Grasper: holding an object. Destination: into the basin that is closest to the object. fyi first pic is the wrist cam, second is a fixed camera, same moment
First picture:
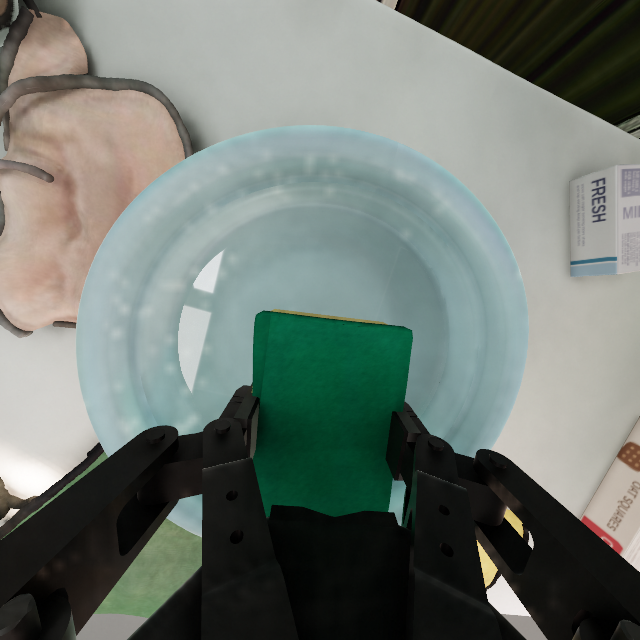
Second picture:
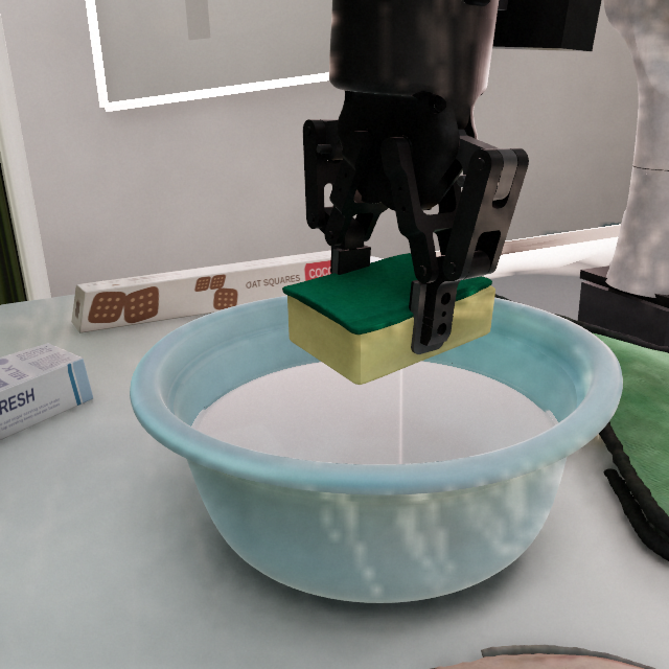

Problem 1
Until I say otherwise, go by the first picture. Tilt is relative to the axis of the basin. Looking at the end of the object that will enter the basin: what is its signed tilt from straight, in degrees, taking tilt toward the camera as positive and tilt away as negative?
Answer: -5°
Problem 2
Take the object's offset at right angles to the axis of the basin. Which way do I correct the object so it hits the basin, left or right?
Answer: right
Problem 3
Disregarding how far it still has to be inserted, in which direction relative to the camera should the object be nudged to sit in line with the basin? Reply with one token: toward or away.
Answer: toward
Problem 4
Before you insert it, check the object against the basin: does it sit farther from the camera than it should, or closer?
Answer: Farther
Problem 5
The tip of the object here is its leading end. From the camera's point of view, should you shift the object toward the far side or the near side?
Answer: The near side
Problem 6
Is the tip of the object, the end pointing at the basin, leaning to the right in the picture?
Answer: Yes
